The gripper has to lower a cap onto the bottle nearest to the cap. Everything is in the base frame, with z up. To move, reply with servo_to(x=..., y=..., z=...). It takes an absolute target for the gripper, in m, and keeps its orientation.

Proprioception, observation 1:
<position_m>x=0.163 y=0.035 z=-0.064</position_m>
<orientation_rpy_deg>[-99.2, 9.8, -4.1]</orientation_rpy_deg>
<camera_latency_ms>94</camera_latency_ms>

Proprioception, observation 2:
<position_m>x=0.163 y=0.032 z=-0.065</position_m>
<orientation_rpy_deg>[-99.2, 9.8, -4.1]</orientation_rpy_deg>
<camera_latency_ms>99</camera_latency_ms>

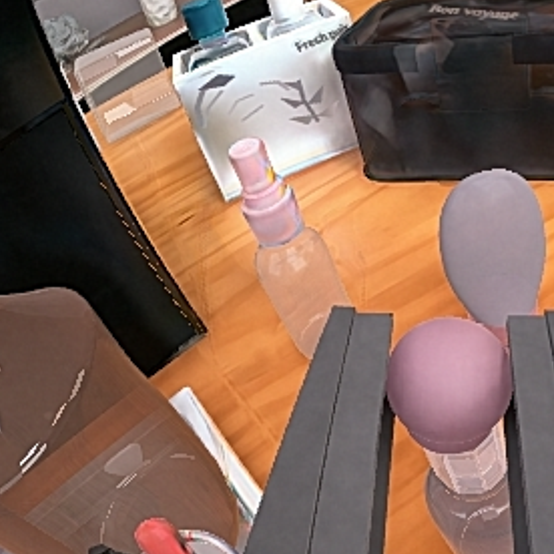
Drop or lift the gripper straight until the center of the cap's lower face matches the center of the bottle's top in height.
servo_to(x=0.163, y=0.032, z=-0.068)
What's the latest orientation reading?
[-99.2, 9.8, -4.1]
